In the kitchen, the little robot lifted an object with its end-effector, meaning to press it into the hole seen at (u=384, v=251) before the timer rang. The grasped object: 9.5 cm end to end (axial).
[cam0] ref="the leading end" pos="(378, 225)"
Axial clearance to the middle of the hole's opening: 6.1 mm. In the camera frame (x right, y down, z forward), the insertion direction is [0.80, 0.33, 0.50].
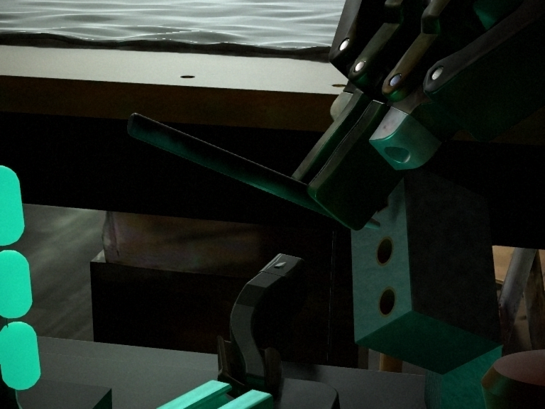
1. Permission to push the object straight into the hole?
No. Move the object 7 mm toward the bottom of the picture. Then guide it straight in.

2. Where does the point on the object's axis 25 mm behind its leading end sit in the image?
(318, 201)

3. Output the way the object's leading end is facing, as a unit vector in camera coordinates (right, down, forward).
[0.81, 0.32, 0.49]

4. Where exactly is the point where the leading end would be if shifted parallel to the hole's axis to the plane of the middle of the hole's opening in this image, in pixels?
(392, 231)
